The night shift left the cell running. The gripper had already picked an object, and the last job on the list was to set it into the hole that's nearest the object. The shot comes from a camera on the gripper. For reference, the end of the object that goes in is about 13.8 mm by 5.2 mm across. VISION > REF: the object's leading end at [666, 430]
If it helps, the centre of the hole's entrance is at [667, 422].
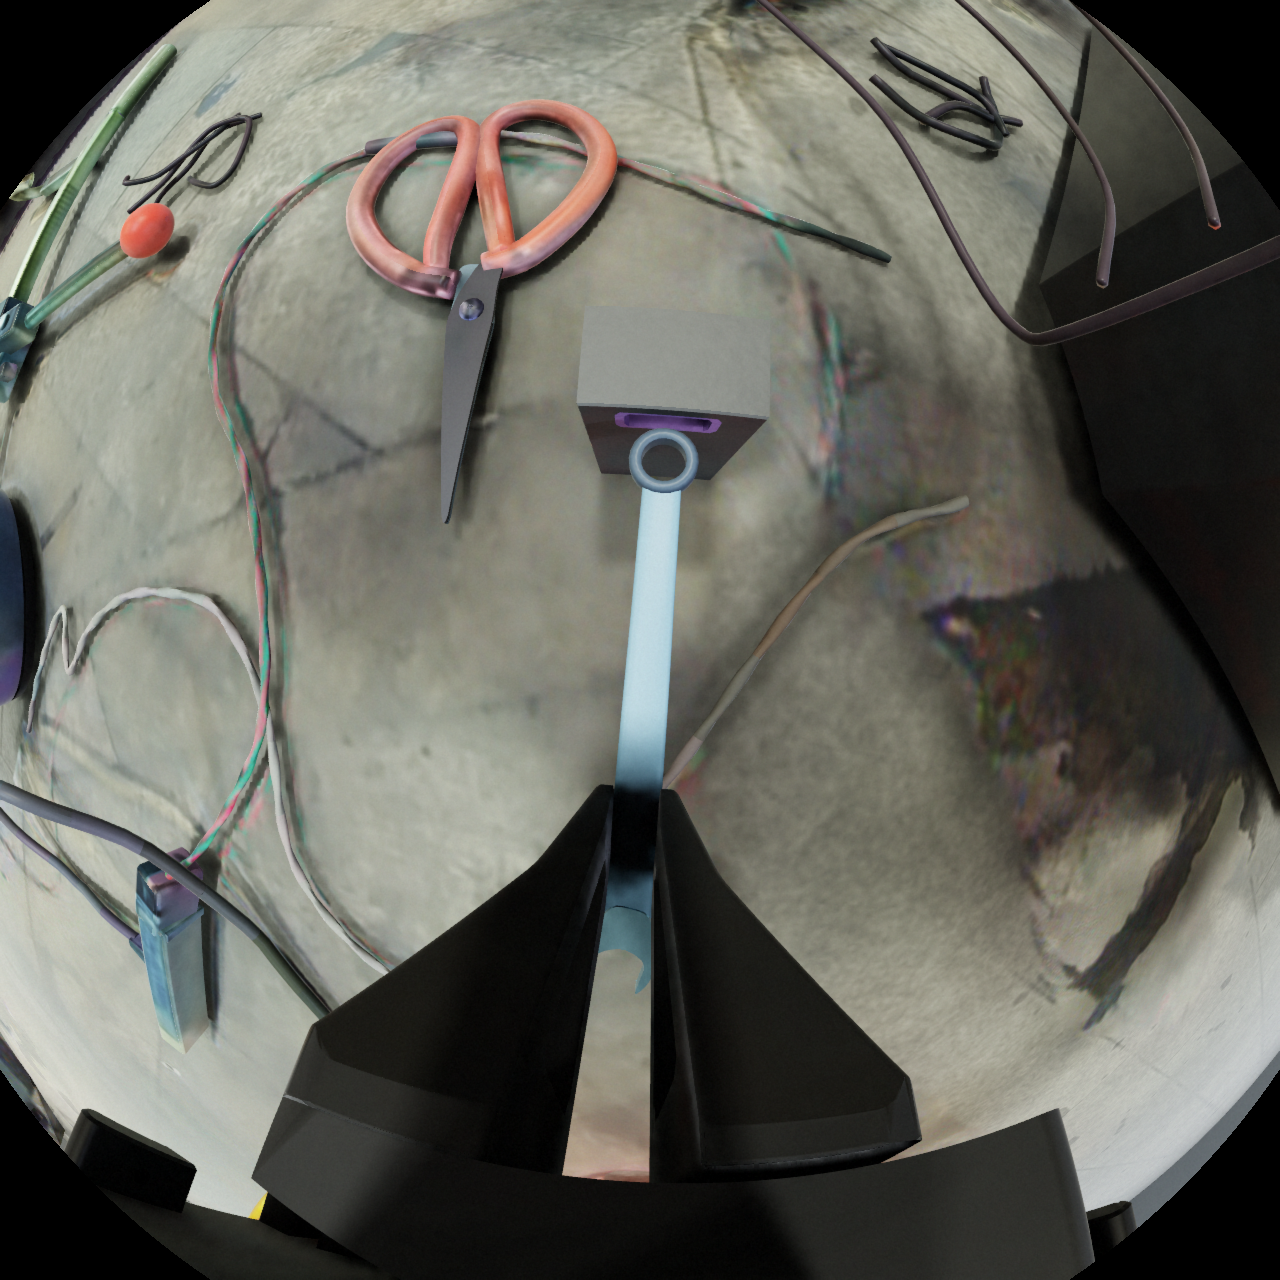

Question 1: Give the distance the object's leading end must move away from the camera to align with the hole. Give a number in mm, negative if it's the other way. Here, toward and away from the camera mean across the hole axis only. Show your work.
Leading end at [666, 430], hole at [667, 422]
Gap along the axis ≈ 3.2 mm
Pushed straight in, it lands at [666, 415]
Its miss has a component of 7.0 px closer to the camera
Scale that way ≈ 1.28 px/mm
Offset = 7.0 / 1.28 = 5.5 mm
So: 5.5
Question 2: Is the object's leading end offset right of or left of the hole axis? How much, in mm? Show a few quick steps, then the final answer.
Leading end at [666, 430], hole at [667, 422]
Gap along the axis ≈ 3.2 mm
Pushed straight in, it lands at [666, 415]
Its miss has a component of 0.9 px left
Scale that way ≈ 4.81 px/mm
Offset = 0.9 / 4.81 = 0.2 mm
So: 0.2 mm left
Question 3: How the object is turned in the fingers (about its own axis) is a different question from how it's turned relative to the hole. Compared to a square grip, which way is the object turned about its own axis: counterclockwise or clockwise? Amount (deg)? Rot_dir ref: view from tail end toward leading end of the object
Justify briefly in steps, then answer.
Across its leading end, its midline runs from [645, 429] to [686, 432]
Square in the fingers, that would run from [645, 429] to [686, 432]
So it's rolled about 0°
So: 0°
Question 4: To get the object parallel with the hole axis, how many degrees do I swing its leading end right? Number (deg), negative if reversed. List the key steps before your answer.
Leading end at [666, 430]
50 mm back along its center line: [646, 678]
If it were straight, that would be at [651, 674]
The difference has a component of 4.7 px left
At about 5.0 px/mm, that's 4.7 / 5.0 = 0.9 mm
Its tail end leans asin(0.9 / 50) = 1° that way, so its leading end points right
So: -1
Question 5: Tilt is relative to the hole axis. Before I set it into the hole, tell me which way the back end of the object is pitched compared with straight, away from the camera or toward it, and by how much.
Toward the camera by 6°
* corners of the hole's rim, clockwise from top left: [623, 414], [713, 420], [707, 431], [624, 426]
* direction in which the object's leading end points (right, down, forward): [0.08, -1.00, -0.04]
